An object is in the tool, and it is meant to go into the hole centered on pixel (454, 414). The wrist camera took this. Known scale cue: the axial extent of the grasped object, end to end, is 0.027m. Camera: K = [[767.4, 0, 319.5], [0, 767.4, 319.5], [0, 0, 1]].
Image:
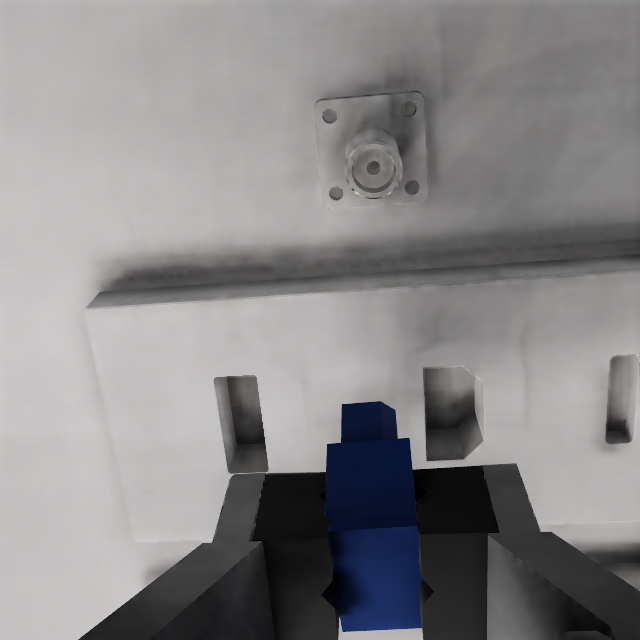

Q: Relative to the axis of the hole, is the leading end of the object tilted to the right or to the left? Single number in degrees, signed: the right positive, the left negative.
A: 1
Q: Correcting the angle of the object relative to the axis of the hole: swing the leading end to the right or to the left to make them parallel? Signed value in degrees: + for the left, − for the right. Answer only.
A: 1
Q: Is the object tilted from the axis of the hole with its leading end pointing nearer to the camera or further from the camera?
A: nearer
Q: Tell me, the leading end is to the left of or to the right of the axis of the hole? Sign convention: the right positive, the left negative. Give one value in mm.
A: -14
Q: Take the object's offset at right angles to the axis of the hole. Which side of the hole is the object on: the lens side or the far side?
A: the lens side
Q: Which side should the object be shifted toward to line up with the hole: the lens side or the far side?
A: the far side
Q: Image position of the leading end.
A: (372, 441)
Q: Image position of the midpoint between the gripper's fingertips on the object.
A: (374, 502)
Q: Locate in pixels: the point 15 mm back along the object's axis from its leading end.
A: (375, 513)
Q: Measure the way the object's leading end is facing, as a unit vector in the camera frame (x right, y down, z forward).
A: [0.03, -0.56, 0.83]
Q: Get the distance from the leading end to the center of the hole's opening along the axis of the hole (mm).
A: 12 mm
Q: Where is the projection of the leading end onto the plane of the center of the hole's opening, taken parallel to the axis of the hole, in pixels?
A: (371, 406)
